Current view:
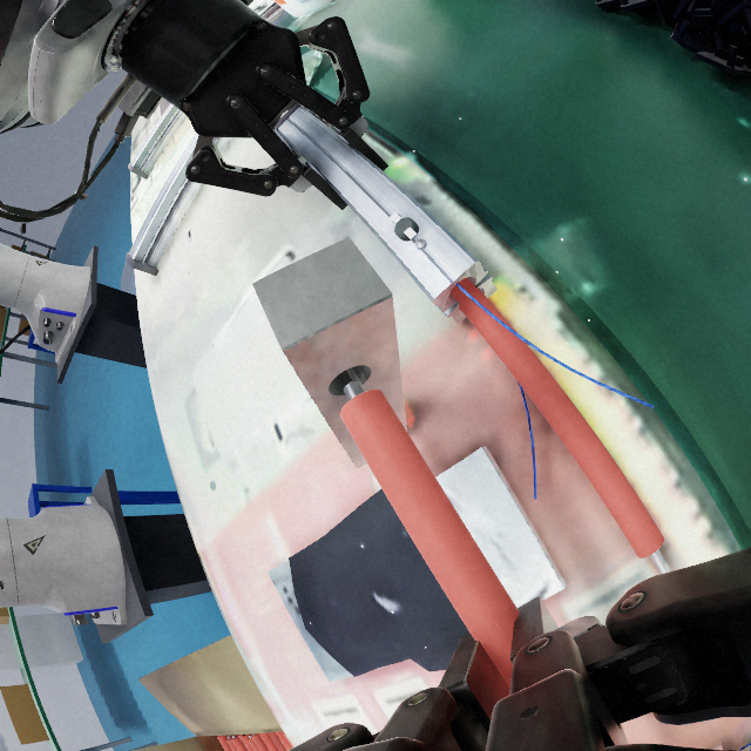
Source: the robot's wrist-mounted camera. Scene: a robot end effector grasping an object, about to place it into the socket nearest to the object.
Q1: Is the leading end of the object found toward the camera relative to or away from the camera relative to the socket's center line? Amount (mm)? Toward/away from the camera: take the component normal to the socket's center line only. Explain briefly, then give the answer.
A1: Leading end at (349, 384), socket at (350, 380)
Gap along the axis ≈ 3.4 mm
Pushed straight in, it lands at (345, 376)
Its miss has a component of 6.6 px toward the camera
Scale that way ≈ 1.5 px/mm
Offset = 6.6 / 1.5 = 4.4 mm
Final answer: Toward, 4.4 mm
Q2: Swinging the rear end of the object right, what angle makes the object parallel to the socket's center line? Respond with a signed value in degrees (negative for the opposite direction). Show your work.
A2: Leading end at (349, 384)
50 mm back along its center line: (436, 529)
If it were straight, that would be at (434, 530)
The difference has a component of 2.8 px right
At about 3.71 px/mm, that's 2.8 / 3.71 = 0.8 mm
Its rear end leans asin(0.8 / 50) = 1° that way, so its leading end points left
Final answer: -1
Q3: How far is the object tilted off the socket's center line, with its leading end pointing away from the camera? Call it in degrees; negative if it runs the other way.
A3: -5
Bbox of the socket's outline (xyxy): [328, 365, 371, 395]
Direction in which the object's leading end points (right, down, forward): [-0.49, -0.79, 0.37]
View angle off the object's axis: 68°
